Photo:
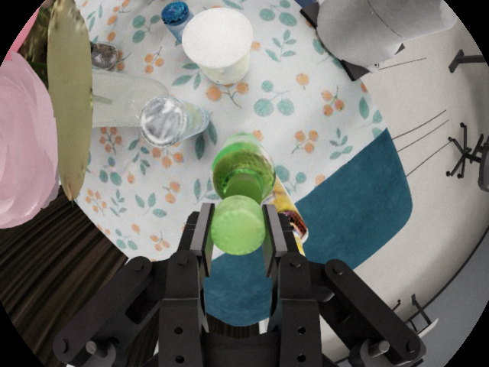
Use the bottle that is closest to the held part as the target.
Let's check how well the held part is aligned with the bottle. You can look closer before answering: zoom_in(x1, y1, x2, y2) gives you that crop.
zoom_in(200, 160, 300, 260)
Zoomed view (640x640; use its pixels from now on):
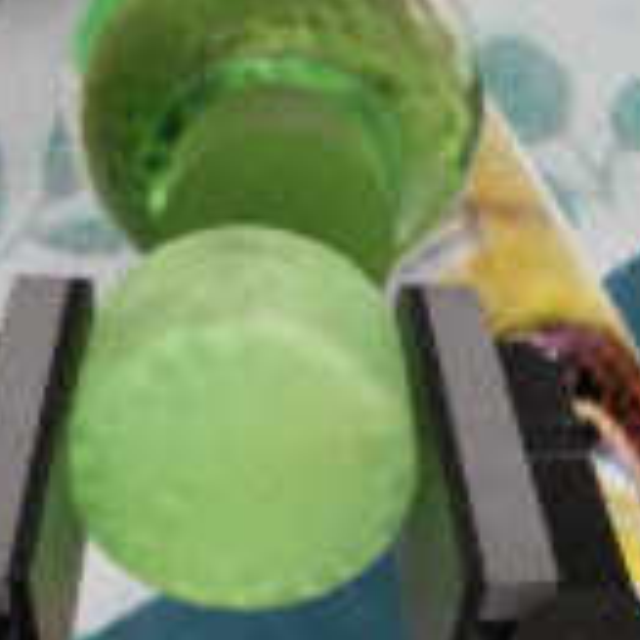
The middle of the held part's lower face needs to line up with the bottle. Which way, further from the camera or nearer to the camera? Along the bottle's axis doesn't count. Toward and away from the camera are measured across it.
Nearer
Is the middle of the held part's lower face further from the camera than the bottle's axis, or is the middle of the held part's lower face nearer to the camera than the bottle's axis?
Further
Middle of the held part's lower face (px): (245, 370)
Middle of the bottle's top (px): (277, 242)
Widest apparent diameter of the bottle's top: 237 px
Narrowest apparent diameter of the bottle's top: 215 px
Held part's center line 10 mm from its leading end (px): (242, 428)
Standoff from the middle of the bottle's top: 2.34 cm
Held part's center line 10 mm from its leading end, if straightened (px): (243, 429)
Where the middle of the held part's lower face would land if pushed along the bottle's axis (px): (248, 264)
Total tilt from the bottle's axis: 1°
